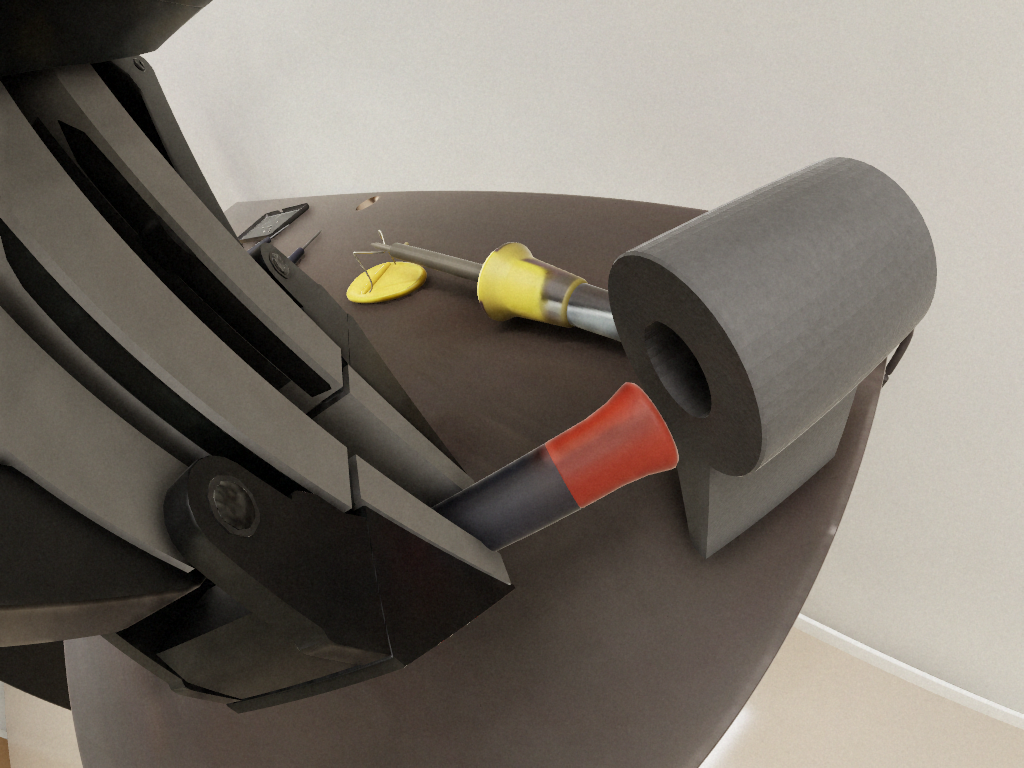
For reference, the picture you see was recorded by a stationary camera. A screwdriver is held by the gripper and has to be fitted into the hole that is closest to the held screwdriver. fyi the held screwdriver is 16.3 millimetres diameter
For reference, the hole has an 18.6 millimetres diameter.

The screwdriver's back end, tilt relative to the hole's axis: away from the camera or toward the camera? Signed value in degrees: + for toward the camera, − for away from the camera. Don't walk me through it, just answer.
-5
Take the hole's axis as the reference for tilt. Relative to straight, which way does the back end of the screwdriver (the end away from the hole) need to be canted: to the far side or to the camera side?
Camera side
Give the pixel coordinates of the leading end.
(654, 422)
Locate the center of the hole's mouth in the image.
(676, 370)
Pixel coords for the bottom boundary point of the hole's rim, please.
(704, 418)
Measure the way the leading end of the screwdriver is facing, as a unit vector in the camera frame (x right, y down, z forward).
[0.87, -0.49, -0.04]
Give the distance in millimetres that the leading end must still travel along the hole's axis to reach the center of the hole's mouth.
7.8 mm
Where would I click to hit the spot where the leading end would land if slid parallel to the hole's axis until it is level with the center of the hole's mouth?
(690, 399)
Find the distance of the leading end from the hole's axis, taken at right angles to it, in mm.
5.5
